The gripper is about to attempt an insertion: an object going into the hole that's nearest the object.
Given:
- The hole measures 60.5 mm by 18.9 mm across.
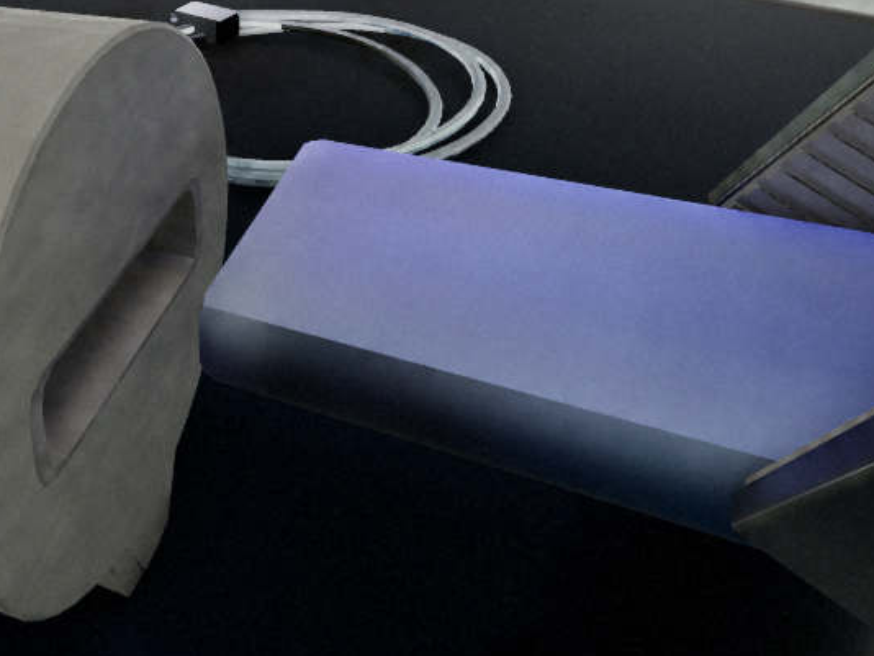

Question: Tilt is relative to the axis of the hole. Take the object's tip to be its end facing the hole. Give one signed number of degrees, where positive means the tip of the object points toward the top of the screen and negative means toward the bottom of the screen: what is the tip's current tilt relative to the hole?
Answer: 1.5
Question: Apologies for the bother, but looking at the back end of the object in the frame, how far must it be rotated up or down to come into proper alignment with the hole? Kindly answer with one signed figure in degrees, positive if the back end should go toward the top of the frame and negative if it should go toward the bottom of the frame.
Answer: +1.5°
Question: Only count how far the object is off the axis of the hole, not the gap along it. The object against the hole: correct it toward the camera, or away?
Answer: toward the camera
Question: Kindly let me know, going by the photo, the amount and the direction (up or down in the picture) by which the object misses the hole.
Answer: Up, 16.5 mm
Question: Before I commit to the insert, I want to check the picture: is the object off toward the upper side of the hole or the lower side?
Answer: It's off toward the upper side in the picture.
